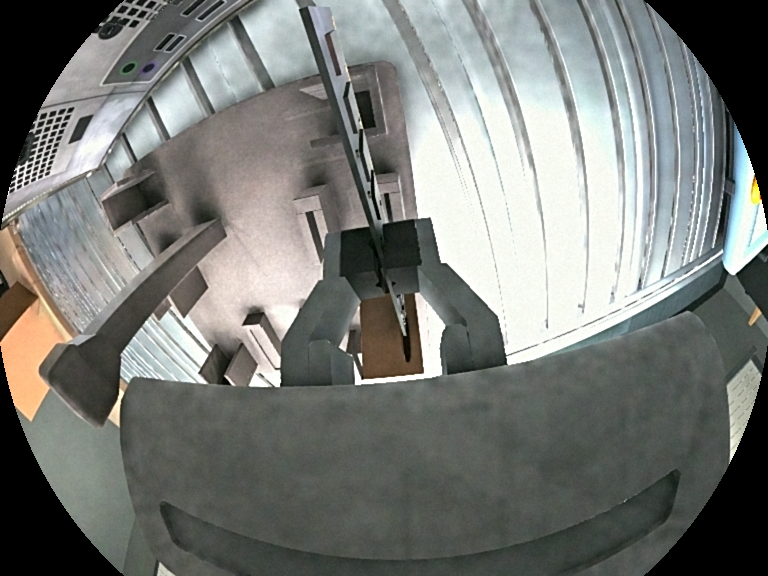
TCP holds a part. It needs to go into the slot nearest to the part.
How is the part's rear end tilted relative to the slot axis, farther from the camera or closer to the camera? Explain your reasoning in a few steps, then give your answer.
Leading end at (402, 309)
50 mm back along its center line: (386, 253)
If it were straight, that would be at (389, 261)
The difference has a component of 9.5 px farther from the camera
At about 2.27 px/mm, that's 9.5 / 2.27 = 4.2 mm
Its rear end leans asin(4.2 / 50) = 5° that way, so its leading end points closer to the camera
So: farther

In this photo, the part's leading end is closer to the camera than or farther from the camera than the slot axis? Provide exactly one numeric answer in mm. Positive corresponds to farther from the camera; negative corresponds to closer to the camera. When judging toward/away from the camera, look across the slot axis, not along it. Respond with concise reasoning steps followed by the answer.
Leading end at (402, 309), slot at (404, 332)
Gap along the axis ≈ 2.7 mm
Pushed straight in, it lands at (402, 310)
Its miss has a component of 21.4 px farther from the camera
Scale that way ≈ 1.77 px/mm
Offset = 21.4 / 1.77 = 12.1 mm
So: 12.1

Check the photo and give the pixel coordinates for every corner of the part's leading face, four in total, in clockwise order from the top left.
(398, 285), (401, 284), (406, 335), (403, 335)

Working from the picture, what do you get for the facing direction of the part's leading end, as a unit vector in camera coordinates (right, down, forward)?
[0.18, 0.49, 0.85]

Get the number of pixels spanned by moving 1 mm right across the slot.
1.9

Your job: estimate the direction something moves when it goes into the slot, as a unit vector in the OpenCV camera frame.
[0.16, 0.42, 0.89]
